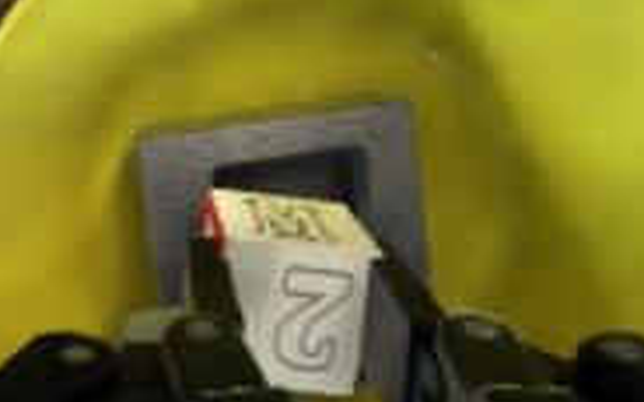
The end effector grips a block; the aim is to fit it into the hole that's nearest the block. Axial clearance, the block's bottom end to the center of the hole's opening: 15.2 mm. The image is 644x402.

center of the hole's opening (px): [296, 228]
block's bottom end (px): [266, 258]
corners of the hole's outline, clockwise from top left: [209, 166], [365, 143], [381, 287], [229, 309]
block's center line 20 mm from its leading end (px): [282, 294]
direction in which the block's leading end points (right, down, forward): [-0.04, -0.28, 0.96]
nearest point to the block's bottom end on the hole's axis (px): [307, 241]
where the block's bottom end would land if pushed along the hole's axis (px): [258, 243]
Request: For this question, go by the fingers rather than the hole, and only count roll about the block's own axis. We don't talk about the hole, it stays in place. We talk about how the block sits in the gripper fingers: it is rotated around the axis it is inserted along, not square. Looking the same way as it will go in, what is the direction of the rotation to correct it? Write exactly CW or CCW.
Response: CCW
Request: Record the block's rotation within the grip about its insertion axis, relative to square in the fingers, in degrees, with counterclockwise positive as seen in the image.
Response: -7°
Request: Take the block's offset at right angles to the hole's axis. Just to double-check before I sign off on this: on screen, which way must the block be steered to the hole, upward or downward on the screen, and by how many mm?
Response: Upward, 4 mm
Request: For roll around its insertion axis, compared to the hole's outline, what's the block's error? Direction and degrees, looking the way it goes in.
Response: Clockwise 16°
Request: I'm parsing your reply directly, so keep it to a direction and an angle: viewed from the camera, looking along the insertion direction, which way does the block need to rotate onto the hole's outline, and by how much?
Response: counterclockwise 16°
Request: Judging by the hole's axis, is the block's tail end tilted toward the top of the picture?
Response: no
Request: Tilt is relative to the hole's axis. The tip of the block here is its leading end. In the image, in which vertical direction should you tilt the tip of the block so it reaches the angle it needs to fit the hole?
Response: Down
